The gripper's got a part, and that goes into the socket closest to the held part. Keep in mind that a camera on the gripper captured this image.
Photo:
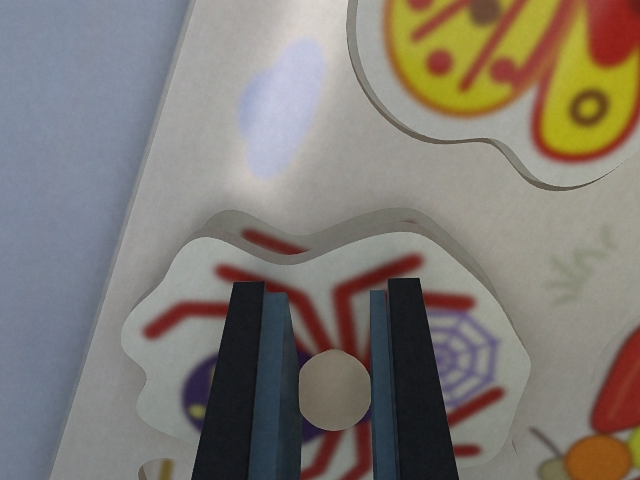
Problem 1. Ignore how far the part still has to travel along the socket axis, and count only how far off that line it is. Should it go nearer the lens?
No

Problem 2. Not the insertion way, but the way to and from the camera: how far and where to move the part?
3.4 mm farther from the camera

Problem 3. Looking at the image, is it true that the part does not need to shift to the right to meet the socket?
No
